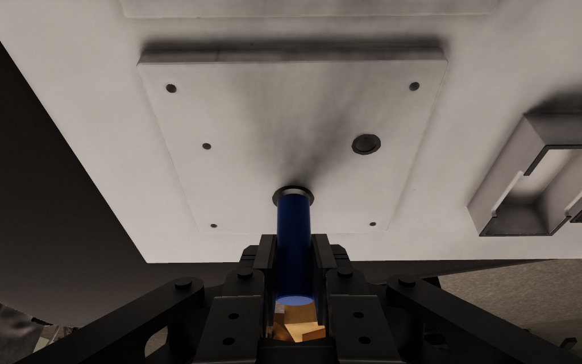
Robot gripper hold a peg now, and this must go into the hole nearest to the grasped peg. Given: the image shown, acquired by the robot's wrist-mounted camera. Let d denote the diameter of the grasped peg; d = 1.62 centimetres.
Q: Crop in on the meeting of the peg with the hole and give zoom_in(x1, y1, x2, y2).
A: zoom_in(220, 150, 380, 310)
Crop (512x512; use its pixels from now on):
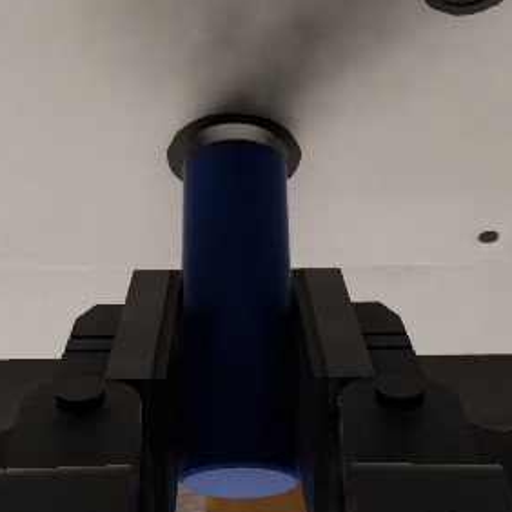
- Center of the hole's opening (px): [234, 157]
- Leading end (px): [234, 164]
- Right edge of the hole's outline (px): [287, 156]
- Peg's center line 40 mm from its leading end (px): [238, 416]
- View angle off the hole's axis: 51.6°
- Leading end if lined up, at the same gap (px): [234, 176]
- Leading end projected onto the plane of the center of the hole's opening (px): [234, 145]

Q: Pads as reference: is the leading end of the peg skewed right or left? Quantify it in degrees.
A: Left, 0.1°

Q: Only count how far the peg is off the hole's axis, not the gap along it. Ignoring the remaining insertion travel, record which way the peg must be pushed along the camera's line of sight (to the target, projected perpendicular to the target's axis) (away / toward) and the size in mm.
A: Away, 3 mm

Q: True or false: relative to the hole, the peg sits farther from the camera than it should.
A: False

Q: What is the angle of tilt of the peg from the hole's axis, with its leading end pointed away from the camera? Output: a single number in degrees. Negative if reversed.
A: -7.8

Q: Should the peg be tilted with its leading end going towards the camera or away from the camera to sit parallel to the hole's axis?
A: Away
